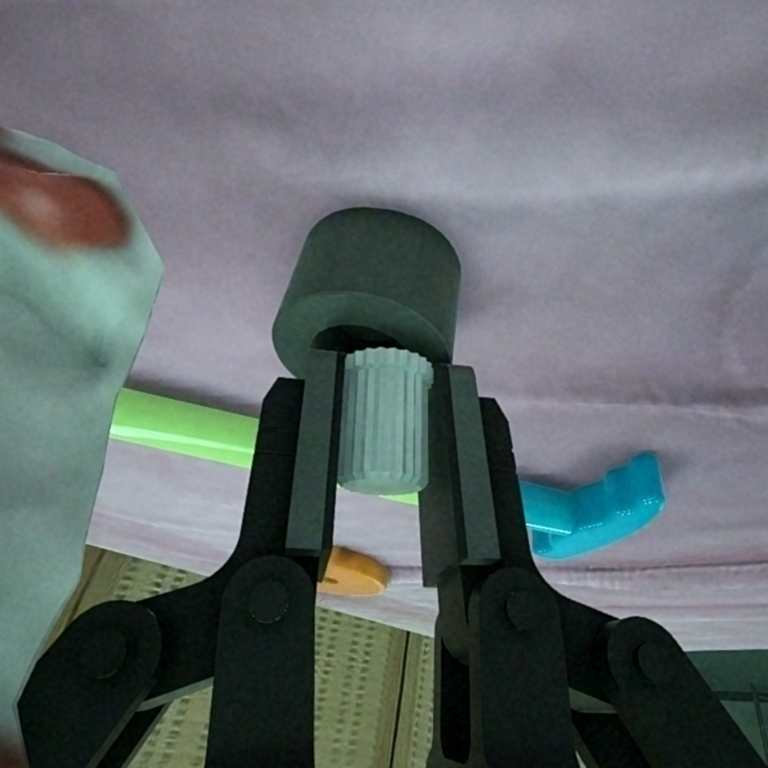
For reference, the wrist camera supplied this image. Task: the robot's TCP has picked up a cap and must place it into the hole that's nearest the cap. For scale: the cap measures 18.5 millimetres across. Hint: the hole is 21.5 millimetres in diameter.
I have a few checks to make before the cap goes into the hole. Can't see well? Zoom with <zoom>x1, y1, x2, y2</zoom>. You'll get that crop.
<zoom>230, 200, 570, 540</zoom>
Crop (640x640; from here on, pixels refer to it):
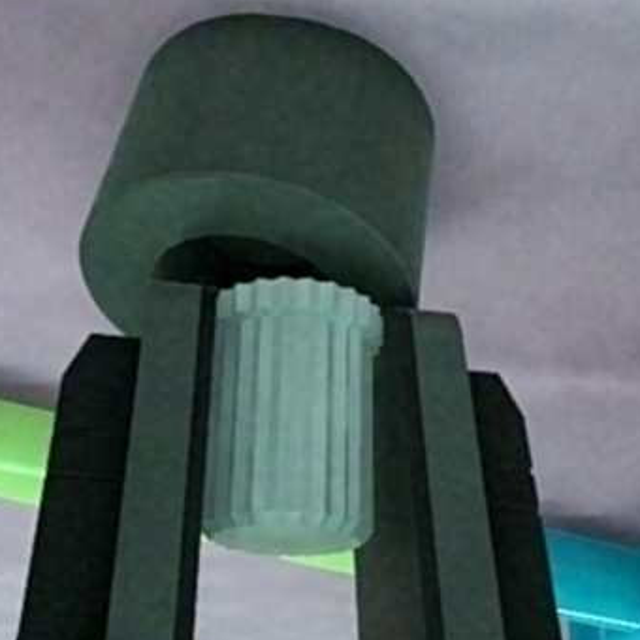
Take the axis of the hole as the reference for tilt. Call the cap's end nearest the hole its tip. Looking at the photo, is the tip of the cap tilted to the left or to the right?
To the left.
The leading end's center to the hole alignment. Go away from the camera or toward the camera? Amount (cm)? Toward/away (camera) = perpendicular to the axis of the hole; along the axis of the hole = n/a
away, 0.6 cm
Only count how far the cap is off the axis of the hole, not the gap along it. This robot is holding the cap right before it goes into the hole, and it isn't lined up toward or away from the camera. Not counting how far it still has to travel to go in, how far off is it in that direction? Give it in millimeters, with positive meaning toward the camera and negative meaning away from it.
+6 mm
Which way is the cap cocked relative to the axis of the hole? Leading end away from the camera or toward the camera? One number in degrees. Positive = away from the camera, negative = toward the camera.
-10
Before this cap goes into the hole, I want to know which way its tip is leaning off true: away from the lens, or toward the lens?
Toward the lens
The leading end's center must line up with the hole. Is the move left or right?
left
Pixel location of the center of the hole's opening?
(245, 299)
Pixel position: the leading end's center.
(292, 318)
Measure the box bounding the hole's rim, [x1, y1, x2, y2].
[150, 234, 340, 354]
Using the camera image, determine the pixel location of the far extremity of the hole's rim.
(235, 350)
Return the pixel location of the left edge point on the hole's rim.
(150, 278)
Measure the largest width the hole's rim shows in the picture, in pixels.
193 px
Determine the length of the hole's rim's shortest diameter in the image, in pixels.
114 px
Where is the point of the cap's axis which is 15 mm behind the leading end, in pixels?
(288, 457)
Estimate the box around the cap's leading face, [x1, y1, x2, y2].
[203, 276, 382, 353]
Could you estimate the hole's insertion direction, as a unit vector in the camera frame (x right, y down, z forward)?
[0.16, -0.81, 0.56]
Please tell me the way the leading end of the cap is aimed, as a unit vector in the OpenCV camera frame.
[0.03, -0.92, 0.40]
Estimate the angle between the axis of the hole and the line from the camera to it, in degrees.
54°
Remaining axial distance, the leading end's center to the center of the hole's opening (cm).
0.6 cm
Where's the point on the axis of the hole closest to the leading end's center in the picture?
(235, 338)
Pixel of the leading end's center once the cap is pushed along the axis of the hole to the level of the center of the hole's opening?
(300, 277)
